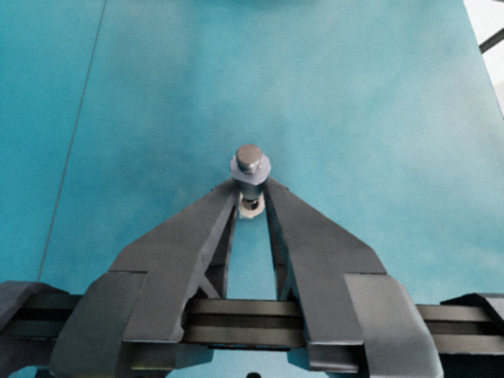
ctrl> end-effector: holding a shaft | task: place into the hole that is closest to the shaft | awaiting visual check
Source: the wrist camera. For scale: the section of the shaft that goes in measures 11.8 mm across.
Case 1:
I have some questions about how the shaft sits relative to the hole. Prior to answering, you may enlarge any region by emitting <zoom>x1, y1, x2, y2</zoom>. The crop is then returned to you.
<zoom>200, 170, 300, 270</zoom>
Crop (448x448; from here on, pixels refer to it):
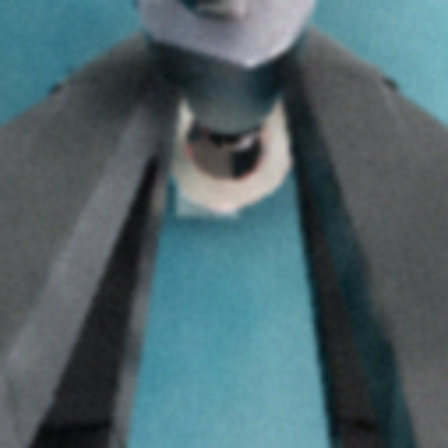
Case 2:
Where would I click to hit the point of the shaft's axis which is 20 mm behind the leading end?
(231, 85)
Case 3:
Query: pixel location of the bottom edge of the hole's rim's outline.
(228, 181)
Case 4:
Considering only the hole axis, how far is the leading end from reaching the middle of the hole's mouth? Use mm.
Hard to tell when looking along the axis: roughly 4 to 19 mm. A side view would settle it.
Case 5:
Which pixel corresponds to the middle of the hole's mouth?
(228, 139)
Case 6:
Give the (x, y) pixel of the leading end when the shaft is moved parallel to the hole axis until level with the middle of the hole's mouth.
(229, 126)
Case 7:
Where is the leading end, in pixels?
(233, 120)
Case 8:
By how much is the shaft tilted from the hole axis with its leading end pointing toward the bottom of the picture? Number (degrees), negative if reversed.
6
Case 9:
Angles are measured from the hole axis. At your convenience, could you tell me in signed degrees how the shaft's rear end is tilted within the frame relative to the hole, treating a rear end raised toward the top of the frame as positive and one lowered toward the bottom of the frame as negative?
+6°
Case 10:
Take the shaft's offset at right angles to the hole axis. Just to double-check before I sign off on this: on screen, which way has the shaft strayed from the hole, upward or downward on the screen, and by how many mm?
Upward, 2.5 mm
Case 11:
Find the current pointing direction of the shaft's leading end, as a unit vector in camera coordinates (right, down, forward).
[0.02, 0.31, 0.95]
